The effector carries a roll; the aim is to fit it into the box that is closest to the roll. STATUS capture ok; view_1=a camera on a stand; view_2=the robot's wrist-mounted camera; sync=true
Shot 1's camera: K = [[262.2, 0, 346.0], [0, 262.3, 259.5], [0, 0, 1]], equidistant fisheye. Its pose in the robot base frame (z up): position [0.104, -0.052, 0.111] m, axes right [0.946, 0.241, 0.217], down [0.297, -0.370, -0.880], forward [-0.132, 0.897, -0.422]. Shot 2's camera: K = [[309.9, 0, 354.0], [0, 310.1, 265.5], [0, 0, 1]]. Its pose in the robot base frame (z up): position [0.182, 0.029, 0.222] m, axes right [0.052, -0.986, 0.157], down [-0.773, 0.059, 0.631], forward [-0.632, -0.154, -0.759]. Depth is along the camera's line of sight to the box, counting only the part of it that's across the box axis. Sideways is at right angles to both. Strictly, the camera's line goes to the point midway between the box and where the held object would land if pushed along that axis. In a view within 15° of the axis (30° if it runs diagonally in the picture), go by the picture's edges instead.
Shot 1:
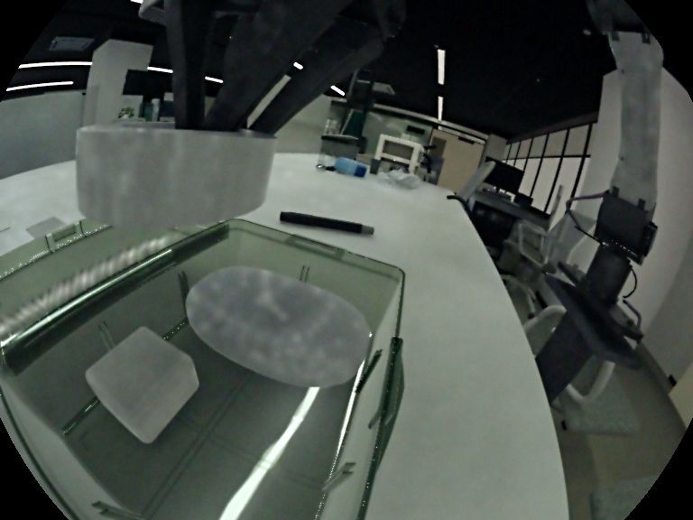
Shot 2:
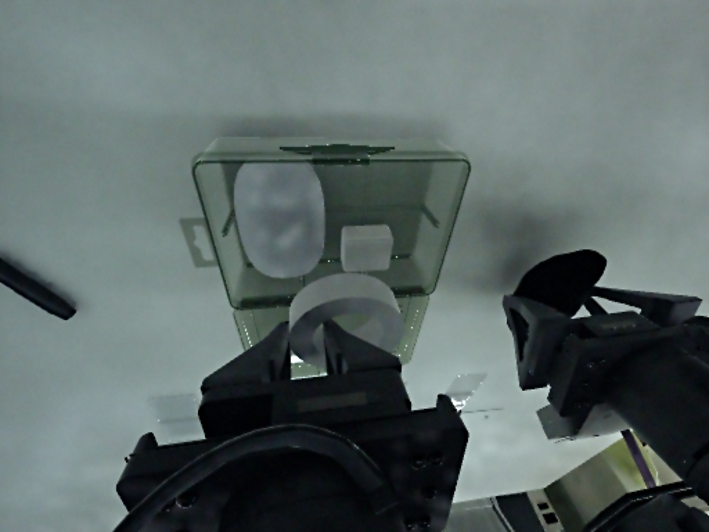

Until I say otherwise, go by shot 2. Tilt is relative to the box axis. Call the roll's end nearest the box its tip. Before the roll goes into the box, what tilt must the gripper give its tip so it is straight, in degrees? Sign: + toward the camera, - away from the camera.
+3°
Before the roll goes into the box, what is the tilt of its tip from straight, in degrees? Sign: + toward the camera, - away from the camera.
-3°
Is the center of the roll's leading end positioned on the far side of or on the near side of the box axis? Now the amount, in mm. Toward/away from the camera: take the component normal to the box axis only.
far side, 26 mm
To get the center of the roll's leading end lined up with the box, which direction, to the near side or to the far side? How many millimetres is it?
near side, 26 mm
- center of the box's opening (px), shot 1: (230, 312)
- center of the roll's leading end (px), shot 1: (175, 189)
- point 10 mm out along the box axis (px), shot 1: (230, 288)
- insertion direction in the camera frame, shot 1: [-0.22, 0.88, 0.42]
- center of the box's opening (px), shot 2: (339, 243)
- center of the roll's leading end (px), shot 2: (343, 311)
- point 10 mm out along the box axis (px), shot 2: (341, 252)
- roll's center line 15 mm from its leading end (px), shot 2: (347, 329)
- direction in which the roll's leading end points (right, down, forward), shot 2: [-0.16, -0.59, 0.79]
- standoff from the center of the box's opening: 38 mm
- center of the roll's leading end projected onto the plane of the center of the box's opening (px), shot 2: (337, 273)
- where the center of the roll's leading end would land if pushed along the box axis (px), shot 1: (179, 285)
